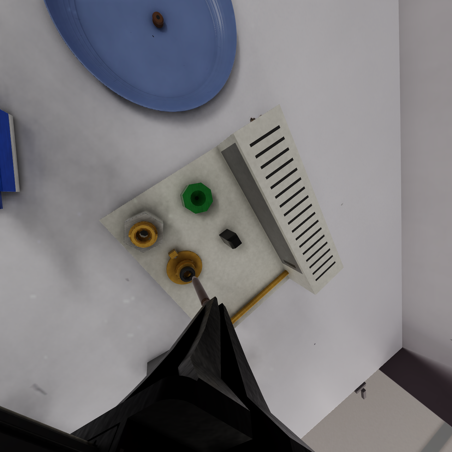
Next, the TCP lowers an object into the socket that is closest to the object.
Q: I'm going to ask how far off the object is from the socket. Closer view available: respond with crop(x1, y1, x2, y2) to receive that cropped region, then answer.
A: crop(140, 240, 240, 340)
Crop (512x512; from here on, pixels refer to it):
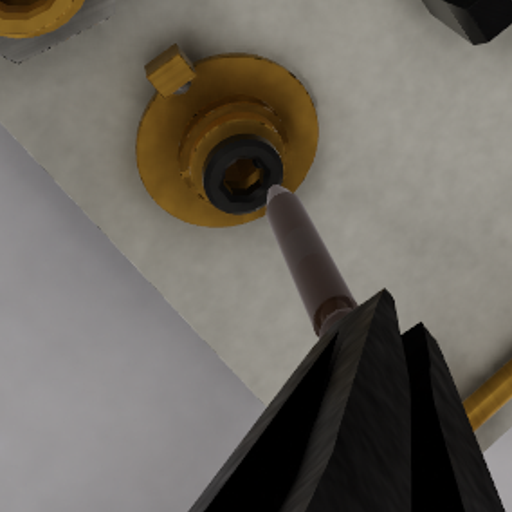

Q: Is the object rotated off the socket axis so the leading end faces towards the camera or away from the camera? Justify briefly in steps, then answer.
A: If it were straight, the object would be seen about 28° from end-on
It's seen about 22° from end-on
Its back end leans 28 - 22 = 6° towards the camera, so its leading end points away from the camera
Answer: away

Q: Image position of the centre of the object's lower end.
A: x=275, y=192

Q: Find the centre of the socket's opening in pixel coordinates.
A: x=244, y=179

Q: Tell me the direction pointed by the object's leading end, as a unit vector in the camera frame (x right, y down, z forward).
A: [-0.34, -0.08, 0.94]

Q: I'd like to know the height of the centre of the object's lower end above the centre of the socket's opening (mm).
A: 9.2 mm

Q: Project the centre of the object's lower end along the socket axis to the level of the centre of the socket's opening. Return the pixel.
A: x=267, y=174
